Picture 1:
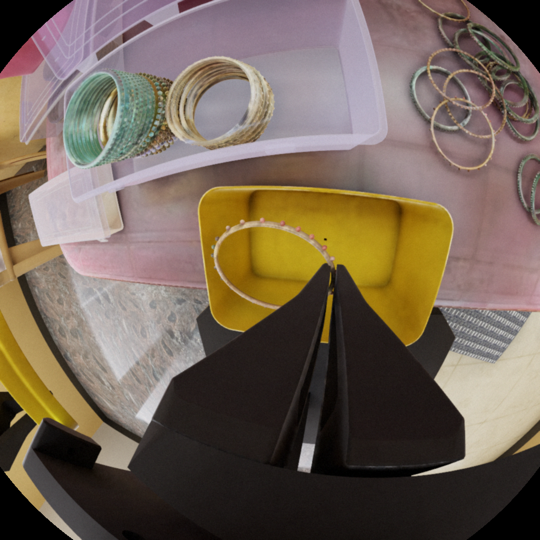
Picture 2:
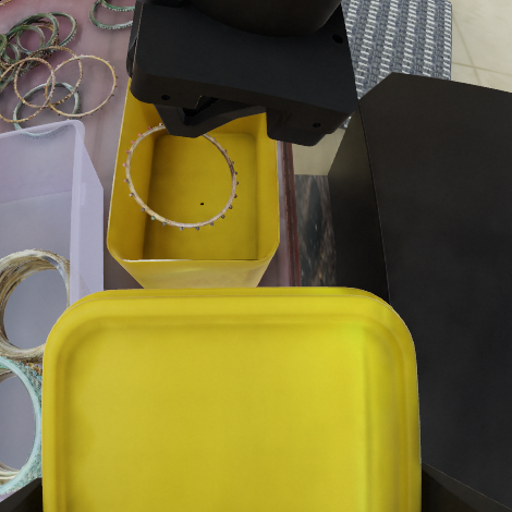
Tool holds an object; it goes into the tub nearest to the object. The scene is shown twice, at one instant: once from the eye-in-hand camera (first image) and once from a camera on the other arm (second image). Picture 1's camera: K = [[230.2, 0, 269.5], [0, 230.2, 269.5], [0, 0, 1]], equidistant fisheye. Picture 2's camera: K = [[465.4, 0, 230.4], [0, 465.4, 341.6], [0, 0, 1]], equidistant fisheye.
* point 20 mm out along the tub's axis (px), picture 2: (194, 126)

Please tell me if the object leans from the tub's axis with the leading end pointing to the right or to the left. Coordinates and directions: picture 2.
left
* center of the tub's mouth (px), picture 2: (196, 149)

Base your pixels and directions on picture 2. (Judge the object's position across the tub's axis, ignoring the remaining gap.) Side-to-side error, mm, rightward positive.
-9 mm

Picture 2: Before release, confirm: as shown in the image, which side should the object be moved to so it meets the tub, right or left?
Right
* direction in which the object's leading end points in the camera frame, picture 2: [-0.41, 0.11, 0.90]
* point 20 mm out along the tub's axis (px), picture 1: (321, 296)
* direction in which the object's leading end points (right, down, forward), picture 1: [0.25, -0.72, 0.64]
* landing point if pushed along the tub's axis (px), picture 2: (183, 186)
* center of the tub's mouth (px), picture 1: (322, 276)
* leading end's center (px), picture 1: (273, 271)
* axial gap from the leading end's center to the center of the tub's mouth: 11 mm

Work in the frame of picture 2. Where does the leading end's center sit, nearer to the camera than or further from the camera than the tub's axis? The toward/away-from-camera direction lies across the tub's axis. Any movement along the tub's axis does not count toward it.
nearer

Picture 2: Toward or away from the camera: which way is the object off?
Toward the camera
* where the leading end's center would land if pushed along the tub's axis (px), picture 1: (278, 262)
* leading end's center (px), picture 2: (181, 174)

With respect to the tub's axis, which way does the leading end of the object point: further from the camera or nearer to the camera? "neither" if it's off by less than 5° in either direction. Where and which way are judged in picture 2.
further
